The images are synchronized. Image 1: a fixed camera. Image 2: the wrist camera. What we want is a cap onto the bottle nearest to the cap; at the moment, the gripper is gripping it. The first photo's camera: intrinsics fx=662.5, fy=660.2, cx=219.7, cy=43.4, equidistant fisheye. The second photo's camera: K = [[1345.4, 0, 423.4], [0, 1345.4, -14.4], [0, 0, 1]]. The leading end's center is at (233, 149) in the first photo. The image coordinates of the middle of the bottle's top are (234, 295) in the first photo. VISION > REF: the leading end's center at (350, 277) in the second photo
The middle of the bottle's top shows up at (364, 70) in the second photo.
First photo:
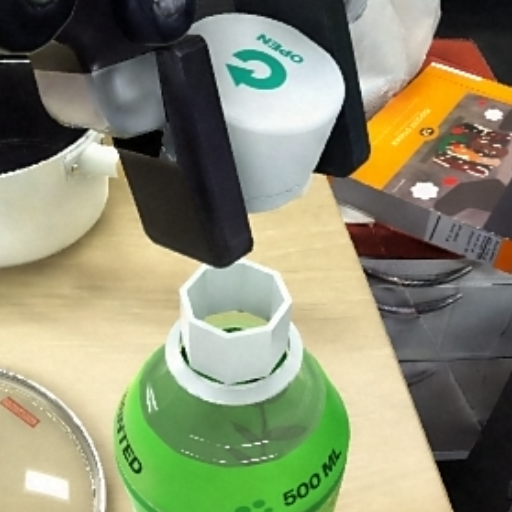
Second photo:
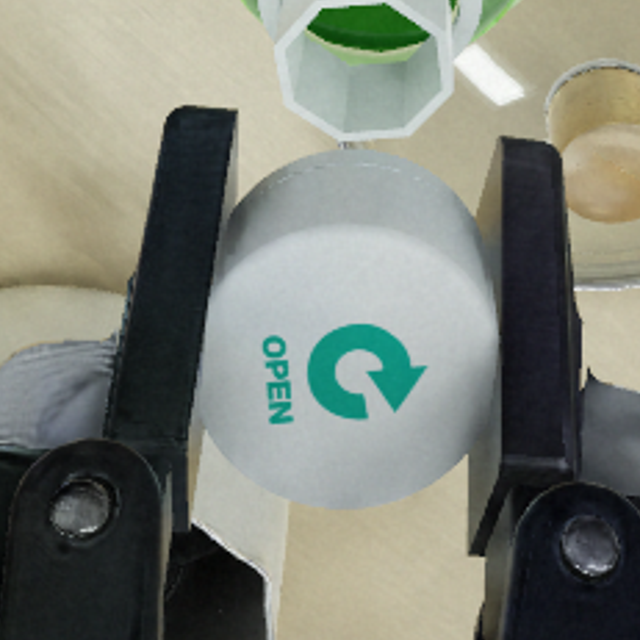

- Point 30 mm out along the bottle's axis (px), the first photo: (237, 189)
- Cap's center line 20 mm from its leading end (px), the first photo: (260, 68)
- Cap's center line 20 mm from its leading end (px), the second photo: (347, 369)
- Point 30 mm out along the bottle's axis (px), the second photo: (351, 217)
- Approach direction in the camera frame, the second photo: [0.01, -0.50, 0.87]
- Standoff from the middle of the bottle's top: 39 mm
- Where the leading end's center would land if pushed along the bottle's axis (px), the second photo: (367, 75)
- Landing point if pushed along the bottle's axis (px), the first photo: (230, 295)

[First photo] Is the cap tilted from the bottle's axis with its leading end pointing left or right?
Left

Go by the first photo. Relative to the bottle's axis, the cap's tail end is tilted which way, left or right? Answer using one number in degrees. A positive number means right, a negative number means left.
+12

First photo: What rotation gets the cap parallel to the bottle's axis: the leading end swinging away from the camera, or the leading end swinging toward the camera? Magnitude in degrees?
Toward, 12 deg

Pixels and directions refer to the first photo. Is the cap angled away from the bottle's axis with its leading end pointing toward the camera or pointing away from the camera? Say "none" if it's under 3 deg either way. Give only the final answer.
Away

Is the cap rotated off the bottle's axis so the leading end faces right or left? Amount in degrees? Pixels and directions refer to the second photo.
Left, 1 deg
